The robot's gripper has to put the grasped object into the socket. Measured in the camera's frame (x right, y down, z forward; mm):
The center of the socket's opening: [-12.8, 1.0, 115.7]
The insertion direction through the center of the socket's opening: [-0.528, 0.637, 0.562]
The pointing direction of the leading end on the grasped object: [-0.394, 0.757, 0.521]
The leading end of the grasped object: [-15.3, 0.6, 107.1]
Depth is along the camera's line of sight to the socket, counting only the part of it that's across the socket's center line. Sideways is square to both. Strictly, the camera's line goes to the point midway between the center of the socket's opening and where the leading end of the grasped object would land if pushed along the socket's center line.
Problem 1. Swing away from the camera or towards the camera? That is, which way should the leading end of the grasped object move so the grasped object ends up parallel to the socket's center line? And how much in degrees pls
away, 3 degrees
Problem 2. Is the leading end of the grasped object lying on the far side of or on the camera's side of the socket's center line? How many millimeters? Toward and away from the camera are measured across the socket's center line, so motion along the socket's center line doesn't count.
camera's side, 8 mm
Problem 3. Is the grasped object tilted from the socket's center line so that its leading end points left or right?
right
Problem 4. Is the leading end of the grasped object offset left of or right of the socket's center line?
left
